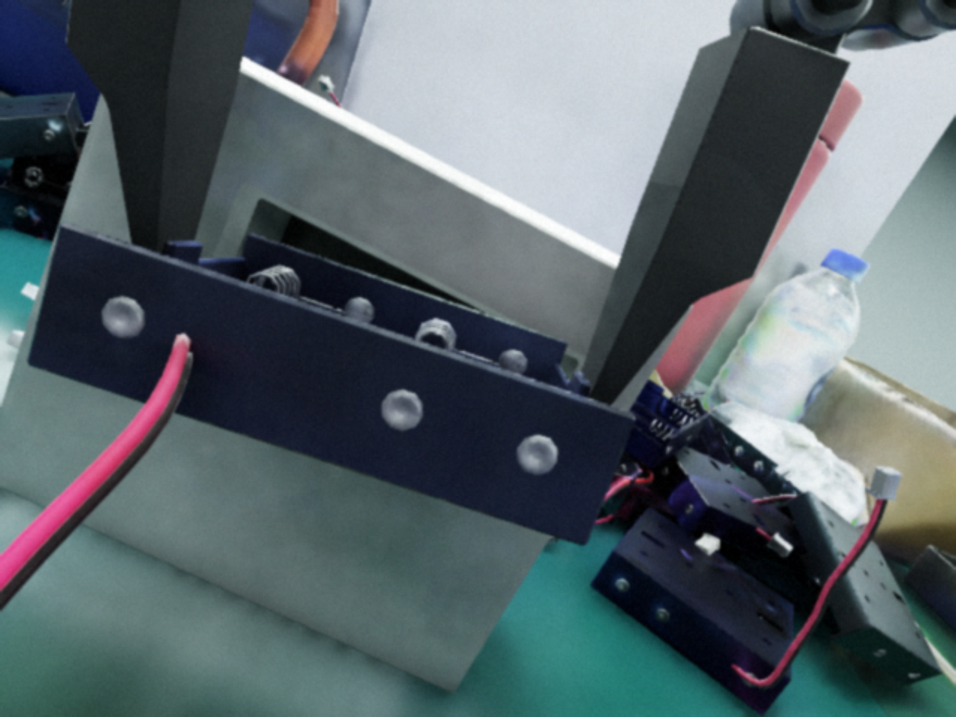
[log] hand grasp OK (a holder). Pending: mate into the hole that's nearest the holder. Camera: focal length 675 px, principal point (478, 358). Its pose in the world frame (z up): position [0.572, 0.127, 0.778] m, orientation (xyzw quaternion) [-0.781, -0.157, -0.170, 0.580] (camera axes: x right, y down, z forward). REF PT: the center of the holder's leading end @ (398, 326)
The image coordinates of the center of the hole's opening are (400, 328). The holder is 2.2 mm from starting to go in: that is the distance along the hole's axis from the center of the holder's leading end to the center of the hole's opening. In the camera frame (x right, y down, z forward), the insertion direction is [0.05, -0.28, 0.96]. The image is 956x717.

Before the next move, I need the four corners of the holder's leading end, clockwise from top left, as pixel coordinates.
(251, 232), (567, 340), (539, 415), (228, 311)
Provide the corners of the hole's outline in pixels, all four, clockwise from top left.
(259, 197), (580, 361), (529, 448), (220, 295)
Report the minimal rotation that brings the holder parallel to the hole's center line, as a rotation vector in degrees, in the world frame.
[7, 0, 1]
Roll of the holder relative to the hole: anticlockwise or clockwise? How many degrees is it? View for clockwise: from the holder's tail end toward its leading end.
Anticlockwise, 8.3 degrees
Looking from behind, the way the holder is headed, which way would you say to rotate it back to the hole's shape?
Clockwise.
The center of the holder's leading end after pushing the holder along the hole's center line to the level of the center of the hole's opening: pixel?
(400, 323)
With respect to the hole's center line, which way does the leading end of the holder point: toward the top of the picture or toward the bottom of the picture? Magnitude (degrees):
Down, 6.7 degrees
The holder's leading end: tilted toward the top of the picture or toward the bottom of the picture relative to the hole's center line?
Down
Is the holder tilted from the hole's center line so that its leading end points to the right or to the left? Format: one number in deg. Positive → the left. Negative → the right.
2.6
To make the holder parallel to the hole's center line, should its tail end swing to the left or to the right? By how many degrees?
Left, 2.6 degrees
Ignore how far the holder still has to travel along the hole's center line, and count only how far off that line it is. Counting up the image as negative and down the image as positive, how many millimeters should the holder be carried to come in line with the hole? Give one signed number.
+0.9 mm
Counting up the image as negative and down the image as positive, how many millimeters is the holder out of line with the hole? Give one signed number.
-0.9 mm
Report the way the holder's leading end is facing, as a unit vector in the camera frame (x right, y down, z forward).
[0.00, -0.16, 0.99]
